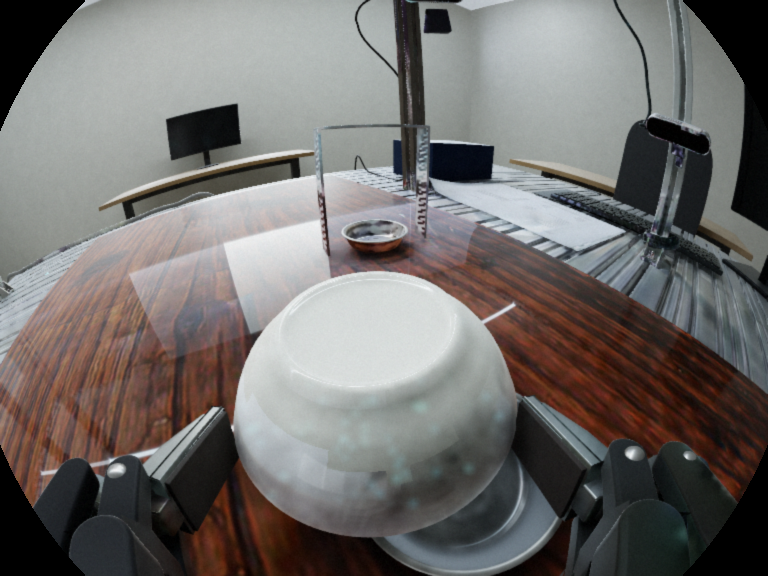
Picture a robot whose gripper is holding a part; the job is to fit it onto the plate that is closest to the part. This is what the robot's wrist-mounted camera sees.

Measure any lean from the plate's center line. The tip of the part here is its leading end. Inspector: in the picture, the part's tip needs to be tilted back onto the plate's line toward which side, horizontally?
Left

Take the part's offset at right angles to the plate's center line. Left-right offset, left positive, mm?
36 mm

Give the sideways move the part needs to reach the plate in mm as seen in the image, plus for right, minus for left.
+36 mm

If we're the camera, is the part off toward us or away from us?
away from us
